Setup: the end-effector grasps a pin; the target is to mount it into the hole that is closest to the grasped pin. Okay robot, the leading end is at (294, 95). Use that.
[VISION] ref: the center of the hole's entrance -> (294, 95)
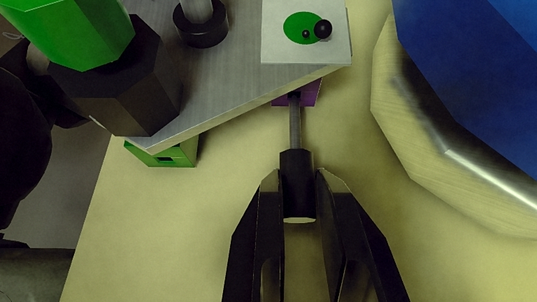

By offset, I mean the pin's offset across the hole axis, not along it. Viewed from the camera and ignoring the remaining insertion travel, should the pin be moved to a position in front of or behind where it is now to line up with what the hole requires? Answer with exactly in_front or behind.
behind
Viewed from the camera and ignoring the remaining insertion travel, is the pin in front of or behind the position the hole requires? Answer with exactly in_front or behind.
in_front
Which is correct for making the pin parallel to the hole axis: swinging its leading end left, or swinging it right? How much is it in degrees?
right, 0.8°
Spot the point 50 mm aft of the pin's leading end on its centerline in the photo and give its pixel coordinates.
(297, 202)
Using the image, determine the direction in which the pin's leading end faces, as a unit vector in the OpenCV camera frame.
[0.01, -0.93, 0.38]
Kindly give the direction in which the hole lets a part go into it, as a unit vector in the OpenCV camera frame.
[0.02, -0.93, 0.38]
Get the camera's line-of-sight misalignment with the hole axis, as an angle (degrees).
57.0°
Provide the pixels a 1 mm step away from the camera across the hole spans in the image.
1.2
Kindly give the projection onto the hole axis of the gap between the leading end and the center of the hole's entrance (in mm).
1.6 mm
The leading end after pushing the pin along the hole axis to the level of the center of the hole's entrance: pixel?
(293, 93)
